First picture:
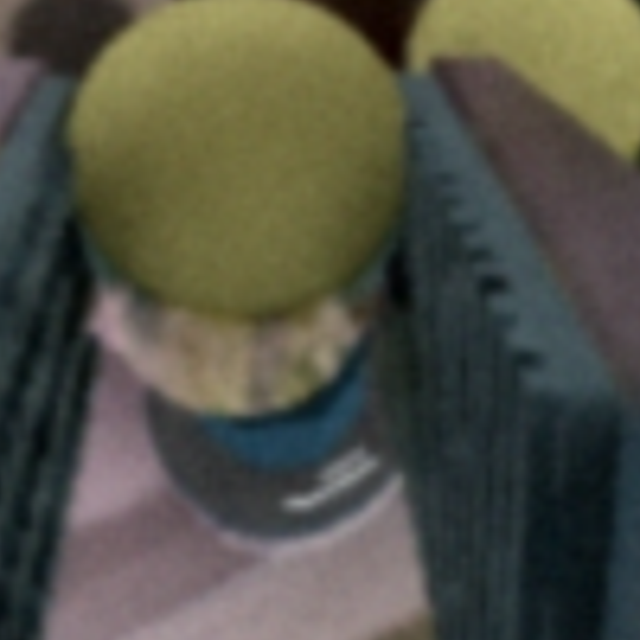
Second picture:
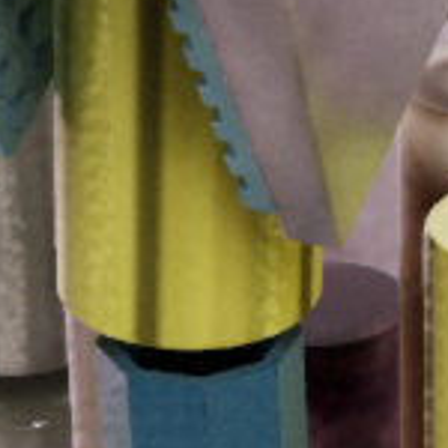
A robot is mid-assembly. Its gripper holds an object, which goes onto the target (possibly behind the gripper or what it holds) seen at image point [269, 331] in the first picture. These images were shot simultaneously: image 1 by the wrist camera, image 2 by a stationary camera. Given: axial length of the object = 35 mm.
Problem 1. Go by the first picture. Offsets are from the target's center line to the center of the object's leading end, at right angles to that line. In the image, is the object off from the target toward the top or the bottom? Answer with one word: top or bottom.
top
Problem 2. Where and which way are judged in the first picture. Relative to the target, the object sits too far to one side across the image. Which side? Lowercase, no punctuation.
left
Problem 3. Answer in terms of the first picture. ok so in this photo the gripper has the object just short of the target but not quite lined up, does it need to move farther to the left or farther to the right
farther to the right
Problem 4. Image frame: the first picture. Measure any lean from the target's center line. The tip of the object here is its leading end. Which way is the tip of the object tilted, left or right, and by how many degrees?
Left, 3 degrees
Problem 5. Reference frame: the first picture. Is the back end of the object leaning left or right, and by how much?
Right, 3°
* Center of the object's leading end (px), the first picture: [237, 284]
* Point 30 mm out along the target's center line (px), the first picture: [254, 243]
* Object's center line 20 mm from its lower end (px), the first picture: [238, 215]
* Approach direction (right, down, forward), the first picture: [0.04, 0.11, 0.99]
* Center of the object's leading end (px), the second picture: [189, 288]
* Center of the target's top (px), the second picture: [198, 336]
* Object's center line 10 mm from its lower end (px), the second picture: [189, 175]
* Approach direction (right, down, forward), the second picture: [0.04, 0.84, 0.54]
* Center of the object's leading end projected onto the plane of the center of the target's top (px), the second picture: [190, 312]
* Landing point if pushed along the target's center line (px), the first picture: [238, 289]
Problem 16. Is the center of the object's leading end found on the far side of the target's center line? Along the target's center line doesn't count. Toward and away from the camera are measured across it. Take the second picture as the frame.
Yes
